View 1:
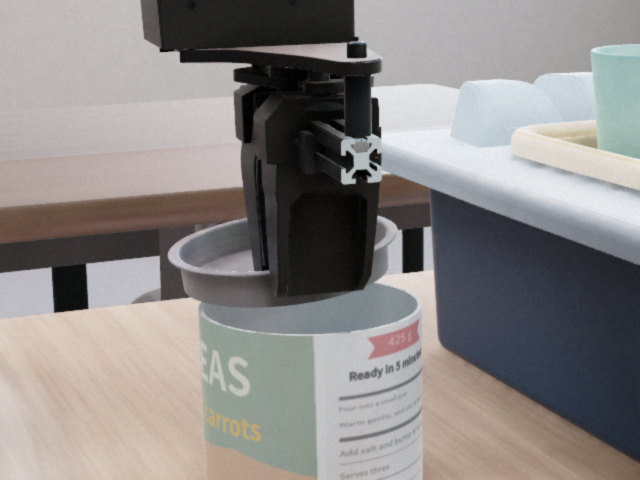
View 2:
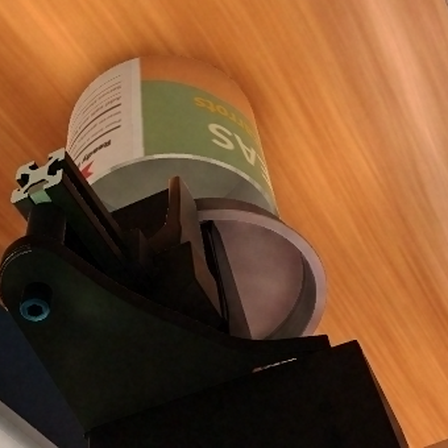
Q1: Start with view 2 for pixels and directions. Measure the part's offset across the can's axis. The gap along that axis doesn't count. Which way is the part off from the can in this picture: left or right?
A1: right

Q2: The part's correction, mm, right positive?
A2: -7.6 mm

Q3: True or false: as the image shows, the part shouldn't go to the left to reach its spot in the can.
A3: False

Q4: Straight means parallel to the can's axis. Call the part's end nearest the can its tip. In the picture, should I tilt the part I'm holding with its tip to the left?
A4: No

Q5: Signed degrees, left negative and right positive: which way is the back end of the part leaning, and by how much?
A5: +5°

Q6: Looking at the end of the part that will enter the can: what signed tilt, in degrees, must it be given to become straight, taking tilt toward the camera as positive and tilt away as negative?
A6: 3°

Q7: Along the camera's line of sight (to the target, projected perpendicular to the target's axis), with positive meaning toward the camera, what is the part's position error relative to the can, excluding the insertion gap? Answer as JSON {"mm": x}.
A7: {"mm": -9.9}

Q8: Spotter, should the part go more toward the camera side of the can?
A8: Yes

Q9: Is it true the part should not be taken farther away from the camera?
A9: Yes
